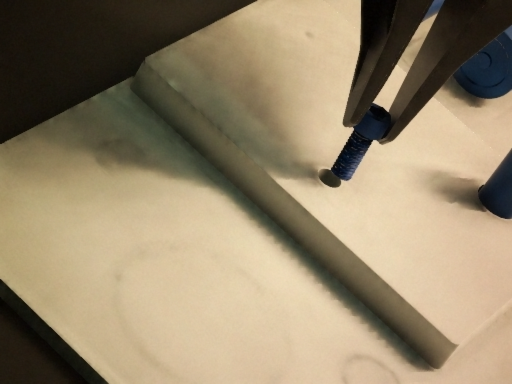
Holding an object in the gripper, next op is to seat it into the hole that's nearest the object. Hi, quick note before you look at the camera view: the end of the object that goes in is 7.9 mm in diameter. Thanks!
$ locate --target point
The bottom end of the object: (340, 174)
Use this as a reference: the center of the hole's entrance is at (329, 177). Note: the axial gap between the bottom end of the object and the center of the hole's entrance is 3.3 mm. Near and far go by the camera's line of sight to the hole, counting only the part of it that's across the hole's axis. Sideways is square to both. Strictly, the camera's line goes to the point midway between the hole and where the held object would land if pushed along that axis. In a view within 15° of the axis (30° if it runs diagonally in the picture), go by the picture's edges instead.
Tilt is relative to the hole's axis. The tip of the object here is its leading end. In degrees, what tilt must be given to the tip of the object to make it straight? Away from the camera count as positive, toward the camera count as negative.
+10°
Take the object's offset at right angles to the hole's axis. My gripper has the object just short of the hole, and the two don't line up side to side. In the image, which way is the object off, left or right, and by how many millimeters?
Right, 2 mm
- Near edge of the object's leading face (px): (337, 178)
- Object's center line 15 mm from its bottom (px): (360, 140)
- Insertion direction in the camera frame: [-0.43, 0.66, 0.61]
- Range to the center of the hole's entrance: 71.9 cm
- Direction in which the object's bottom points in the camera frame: [-0.44, 0.77, 0.46]
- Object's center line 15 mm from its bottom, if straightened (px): (360, 145)
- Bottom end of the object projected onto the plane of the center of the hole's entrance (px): (336, 180)
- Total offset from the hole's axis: 3 mm
